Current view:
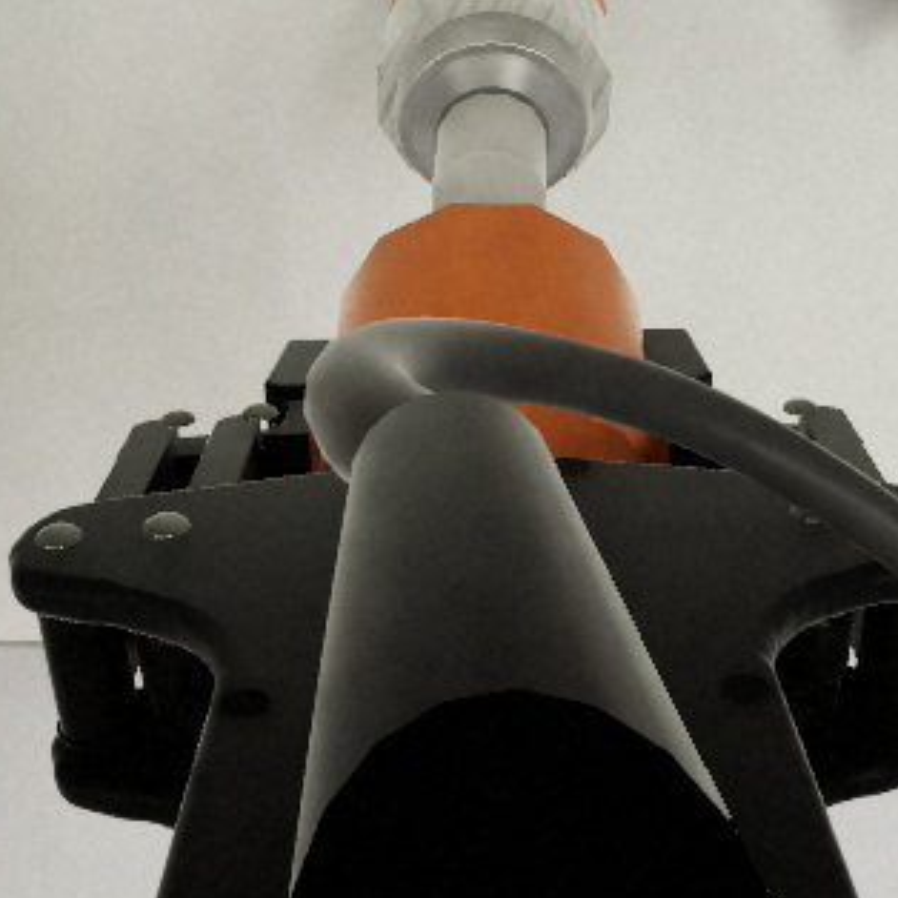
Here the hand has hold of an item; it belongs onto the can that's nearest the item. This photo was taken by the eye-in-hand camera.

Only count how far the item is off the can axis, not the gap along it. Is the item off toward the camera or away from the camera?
away from the camera

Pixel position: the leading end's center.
(489, 324)

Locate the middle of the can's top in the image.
(488, 201)

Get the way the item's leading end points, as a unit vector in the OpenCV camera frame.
[-0.10, -0.66, 0.74]

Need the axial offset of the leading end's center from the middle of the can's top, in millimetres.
27

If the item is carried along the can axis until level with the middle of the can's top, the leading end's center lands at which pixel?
(492, 222)
